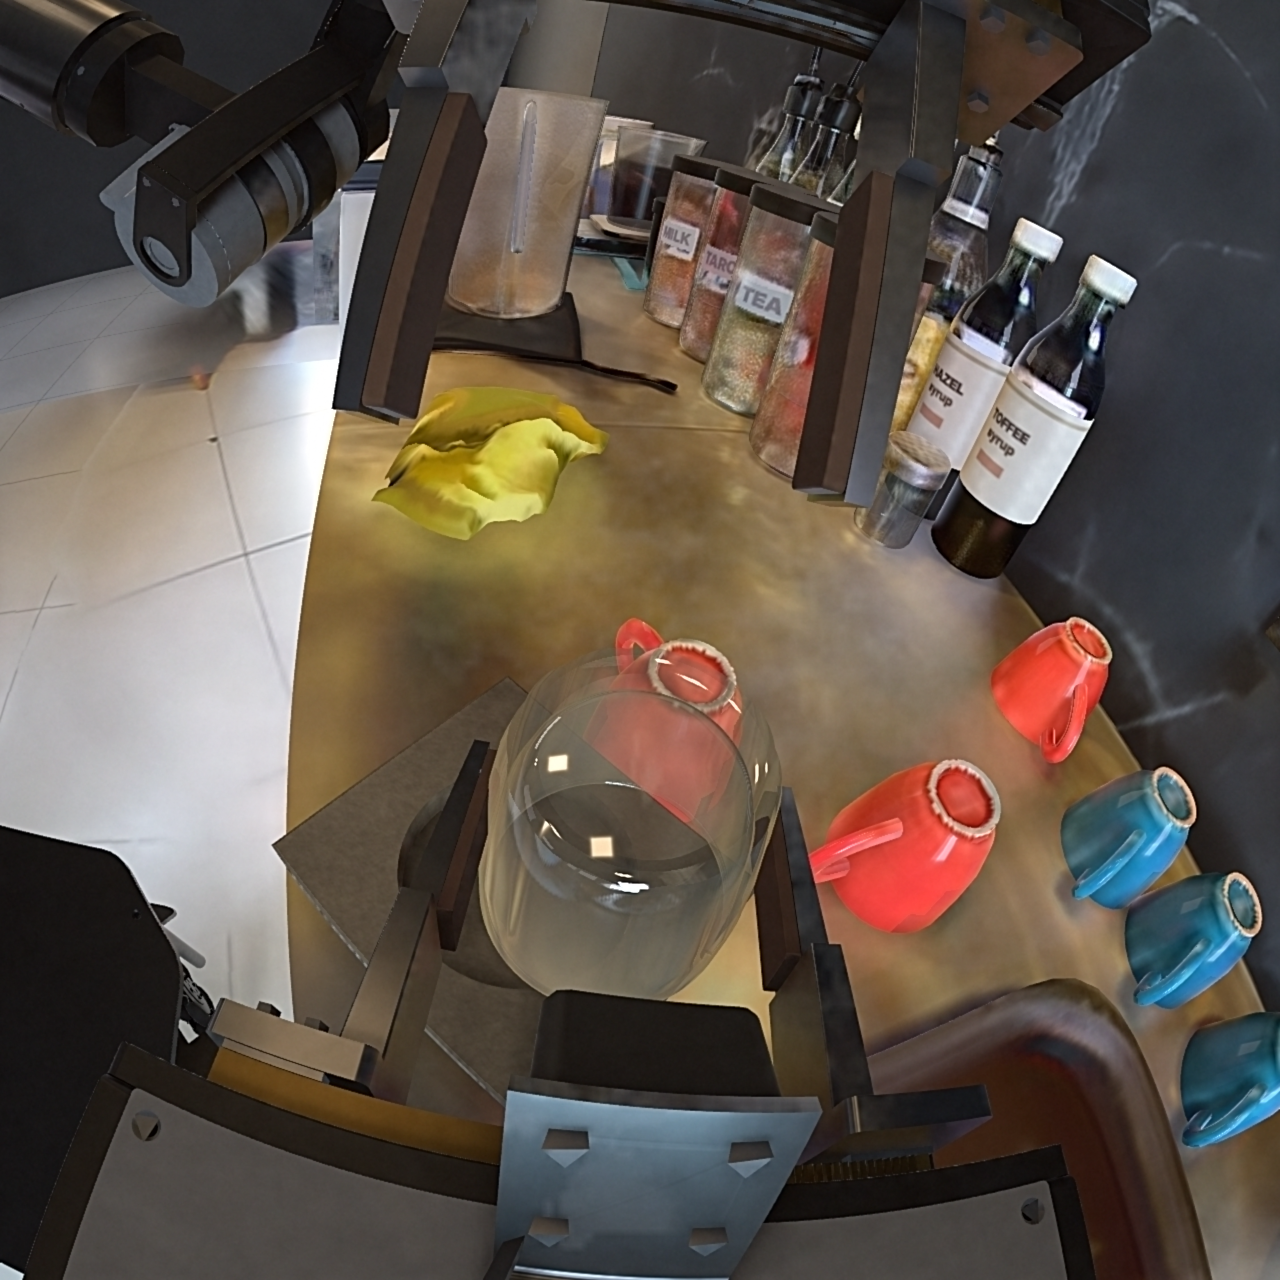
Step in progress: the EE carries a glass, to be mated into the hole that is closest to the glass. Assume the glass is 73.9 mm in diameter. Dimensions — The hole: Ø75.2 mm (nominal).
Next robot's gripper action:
Swing the glass's back end 2° right and 3° away from the camera, pivoting on its lower end. Shift the glass 27 mm left and 3 mm away from the camera. Then push it straight in.
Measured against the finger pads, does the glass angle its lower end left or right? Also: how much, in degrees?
0°
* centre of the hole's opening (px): (518,871)
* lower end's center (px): (606,889)
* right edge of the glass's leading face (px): (728,911)
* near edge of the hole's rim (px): (487,984)
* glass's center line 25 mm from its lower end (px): (615,858)
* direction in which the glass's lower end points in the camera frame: [-0.14, 0.64, 0.75]
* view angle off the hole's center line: 22°
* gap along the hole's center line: 10 mm
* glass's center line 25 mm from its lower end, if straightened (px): (620,855)
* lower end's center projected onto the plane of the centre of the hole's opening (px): (602,900)
